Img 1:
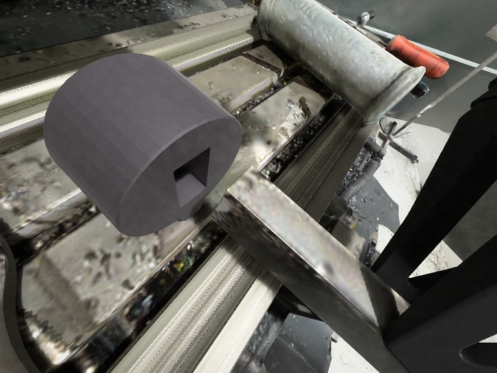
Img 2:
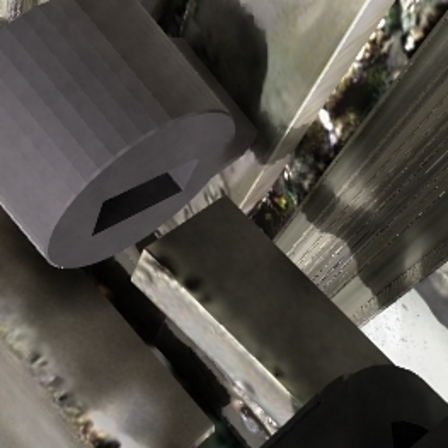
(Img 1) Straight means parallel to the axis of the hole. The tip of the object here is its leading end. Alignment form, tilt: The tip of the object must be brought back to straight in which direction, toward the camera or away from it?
The tip must be brought back 6° away from the camera.
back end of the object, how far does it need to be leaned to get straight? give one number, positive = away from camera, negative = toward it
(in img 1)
-6°
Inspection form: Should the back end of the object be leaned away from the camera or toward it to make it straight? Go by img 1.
The back end should be leaned 6° toward the camera.
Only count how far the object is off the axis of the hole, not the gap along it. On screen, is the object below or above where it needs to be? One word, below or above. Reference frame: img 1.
above
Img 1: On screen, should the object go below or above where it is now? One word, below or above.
below
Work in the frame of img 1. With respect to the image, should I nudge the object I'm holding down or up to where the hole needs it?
down
